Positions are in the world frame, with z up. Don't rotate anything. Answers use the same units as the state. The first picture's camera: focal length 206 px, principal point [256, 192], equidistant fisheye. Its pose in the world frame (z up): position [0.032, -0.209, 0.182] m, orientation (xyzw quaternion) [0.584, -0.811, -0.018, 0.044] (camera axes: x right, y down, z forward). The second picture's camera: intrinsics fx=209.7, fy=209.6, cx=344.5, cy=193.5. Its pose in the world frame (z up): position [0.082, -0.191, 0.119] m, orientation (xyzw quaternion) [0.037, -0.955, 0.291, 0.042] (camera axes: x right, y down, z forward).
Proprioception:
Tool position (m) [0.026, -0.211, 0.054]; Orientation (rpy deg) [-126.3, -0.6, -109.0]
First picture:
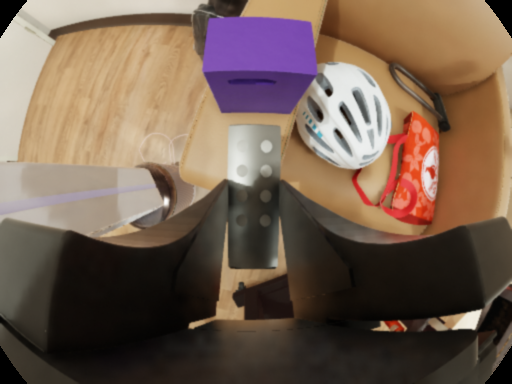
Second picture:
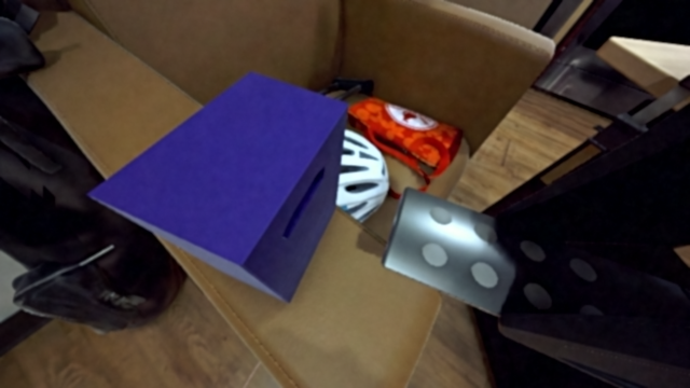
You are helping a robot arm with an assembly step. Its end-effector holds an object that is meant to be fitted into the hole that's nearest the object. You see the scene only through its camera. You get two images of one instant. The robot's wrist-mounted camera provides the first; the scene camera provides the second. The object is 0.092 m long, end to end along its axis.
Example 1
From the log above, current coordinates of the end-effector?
[0.026, -0.211, 0.054]
